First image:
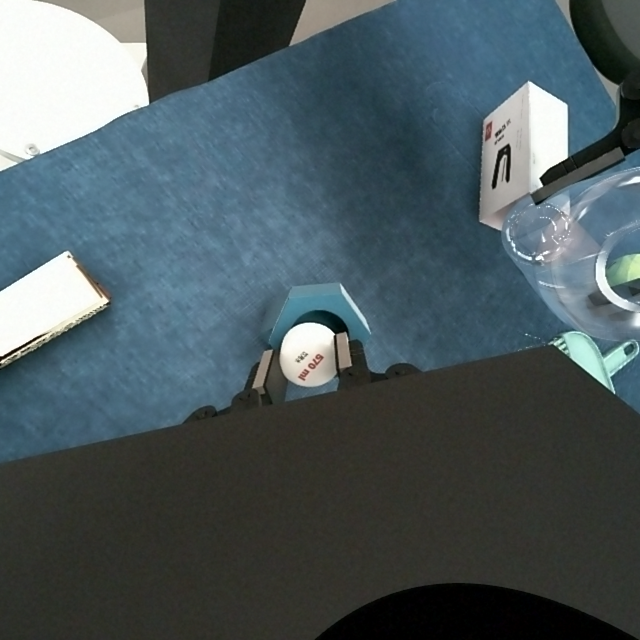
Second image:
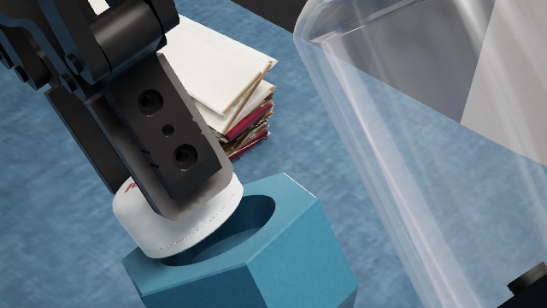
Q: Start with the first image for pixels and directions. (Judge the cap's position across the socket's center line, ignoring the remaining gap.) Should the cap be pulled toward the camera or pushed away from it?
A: pulled

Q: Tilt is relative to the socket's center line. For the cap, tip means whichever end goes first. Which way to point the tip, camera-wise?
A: Away from the camera.

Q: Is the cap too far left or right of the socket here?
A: left

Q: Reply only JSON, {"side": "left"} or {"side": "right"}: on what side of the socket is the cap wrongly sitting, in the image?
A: {"side": "left"}
